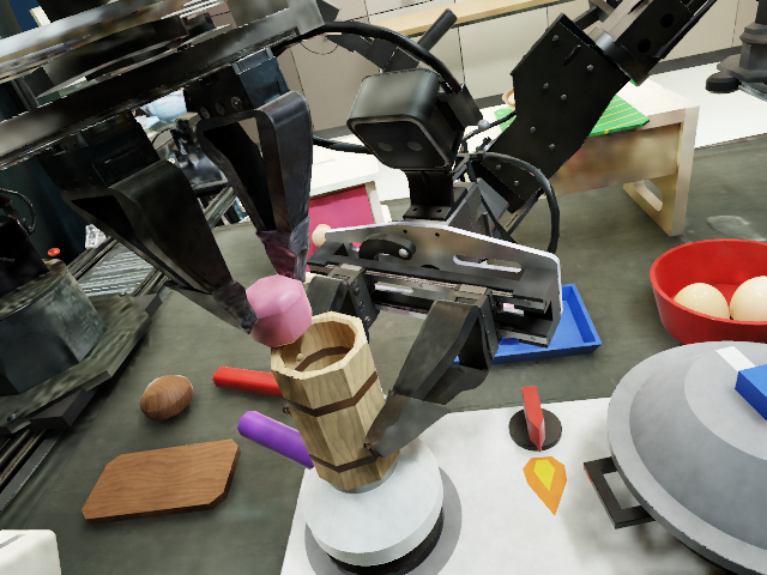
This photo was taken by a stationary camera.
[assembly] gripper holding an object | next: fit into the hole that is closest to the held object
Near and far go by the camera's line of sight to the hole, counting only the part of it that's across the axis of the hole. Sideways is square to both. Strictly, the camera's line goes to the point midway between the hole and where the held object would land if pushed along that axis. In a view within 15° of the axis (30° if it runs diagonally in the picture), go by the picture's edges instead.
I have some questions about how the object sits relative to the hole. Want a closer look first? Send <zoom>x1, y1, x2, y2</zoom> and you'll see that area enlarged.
<zoom>180, 260, 410, 490</zoom>
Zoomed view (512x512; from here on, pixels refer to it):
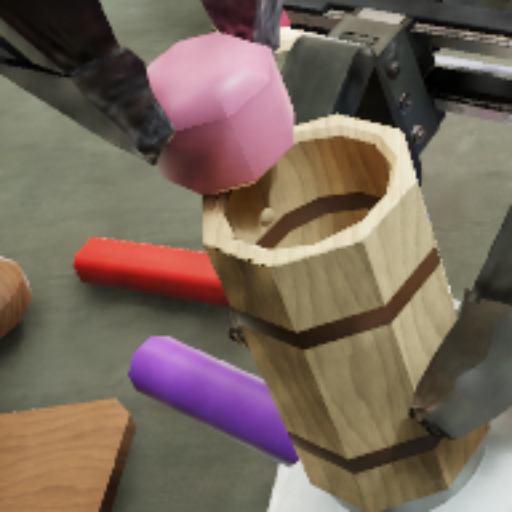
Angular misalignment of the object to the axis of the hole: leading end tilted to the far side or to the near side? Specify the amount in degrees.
Far side, 4 deg
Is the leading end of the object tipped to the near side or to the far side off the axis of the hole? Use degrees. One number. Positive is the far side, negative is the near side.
4
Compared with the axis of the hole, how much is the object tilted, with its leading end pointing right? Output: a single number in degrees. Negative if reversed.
1
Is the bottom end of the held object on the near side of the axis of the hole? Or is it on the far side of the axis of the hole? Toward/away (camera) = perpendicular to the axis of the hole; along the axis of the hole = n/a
Far side
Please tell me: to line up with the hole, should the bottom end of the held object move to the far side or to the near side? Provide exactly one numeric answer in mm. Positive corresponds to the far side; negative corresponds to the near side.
-15
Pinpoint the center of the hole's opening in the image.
(306, 185)
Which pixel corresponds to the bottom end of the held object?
(236, 158)
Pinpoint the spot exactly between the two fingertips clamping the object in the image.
(216, 101)
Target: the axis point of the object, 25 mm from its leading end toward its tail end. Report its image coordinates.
(194, 63)
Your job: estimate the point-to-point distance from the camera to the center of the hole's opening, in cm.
22.4 cm
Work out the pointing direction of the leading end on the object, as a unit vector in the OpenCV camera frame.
[0.21, 0.78, 0.59]
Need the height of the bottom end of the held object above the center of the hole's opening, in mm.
2 mm
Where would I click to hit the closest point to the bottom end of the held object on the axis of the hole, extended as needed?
(303, 177)
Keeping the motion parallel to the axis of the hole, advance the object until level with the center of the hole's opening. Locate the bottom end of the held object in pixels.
(239, 166)
